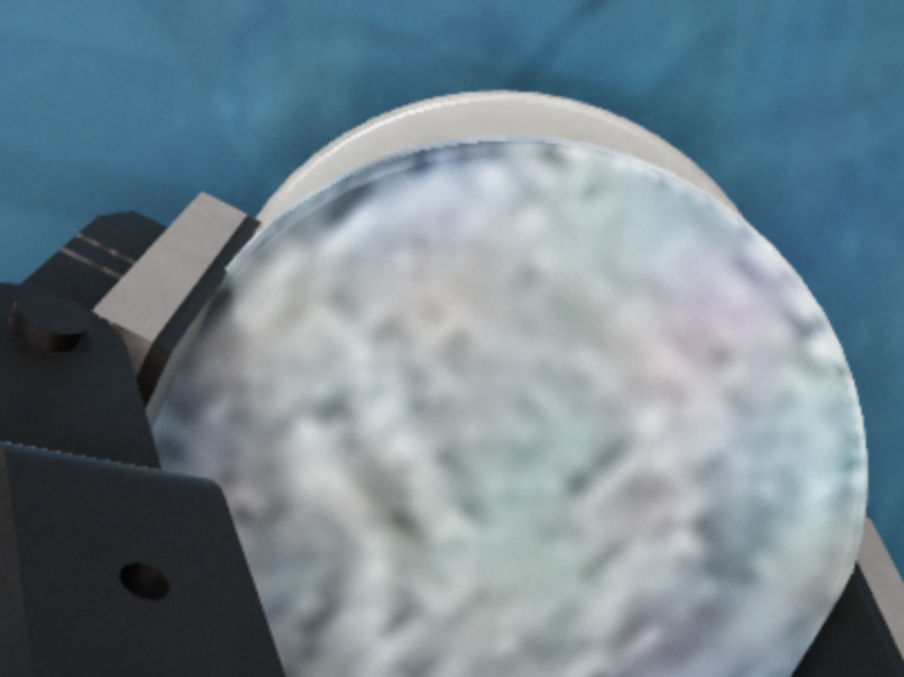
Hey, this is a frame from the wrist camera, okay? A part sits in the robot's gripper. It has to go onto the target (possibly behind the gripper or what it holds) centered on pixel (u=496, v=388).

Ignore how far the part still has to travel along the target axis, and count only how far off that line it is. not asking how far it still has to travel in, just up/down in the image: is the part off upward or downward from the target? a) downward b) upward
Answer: a

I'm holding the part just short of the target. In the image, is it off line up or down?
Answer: down

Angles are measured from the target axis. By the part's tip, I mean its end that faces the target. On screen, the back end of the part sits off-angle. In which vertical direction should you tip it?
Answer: Up

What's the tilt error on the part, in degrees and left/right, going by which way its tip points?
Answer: 1.9° left

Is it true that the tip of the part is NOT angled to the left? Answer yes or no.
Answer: no
